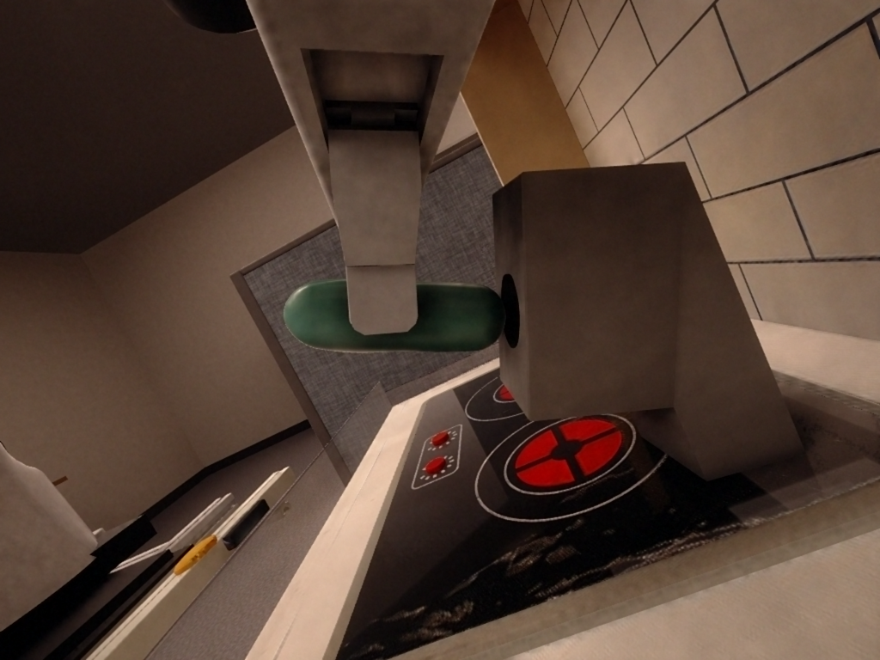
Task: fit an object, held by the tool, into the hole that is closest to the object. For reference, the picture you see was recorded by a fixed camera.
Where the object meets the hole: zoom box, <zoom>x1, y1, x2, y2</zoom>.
<zoom>260, 200, 580, 520</zoom>
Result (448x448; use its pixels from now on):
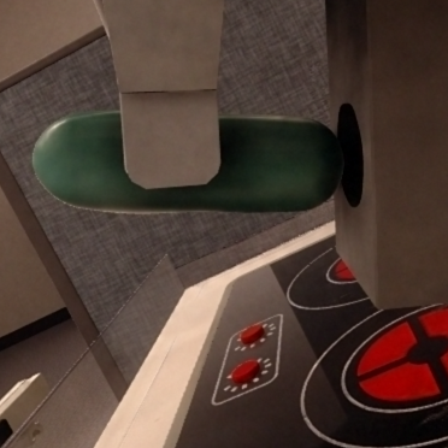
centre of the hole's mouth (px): x=349, y=153
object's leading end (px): x=341, y=164
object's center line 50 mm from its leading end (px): x=134, y=161
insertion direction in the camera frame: [0.99, -0.08, 0.06]
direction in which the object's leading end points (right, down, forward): [0.99, 0.01, 0.16]
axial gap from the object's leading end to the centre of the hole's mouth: 1 mm
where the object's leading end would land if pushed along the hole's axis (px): x=345, y=163
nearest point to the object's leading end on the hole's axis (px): x=344, y=154
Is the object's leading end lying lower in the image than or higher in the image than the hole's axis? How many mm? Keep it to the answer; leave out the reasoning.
lower, 2 mm
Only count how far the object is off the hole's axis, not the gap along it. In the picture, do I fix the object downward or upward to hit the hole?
Fix it upward in the picture.
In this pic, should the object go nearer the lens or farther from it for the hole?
Nearer
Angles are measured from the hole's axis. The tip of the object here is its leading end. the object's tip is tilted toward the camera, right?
no
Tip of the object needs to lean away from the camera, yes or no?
No
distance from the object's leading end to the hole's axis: 5 mm
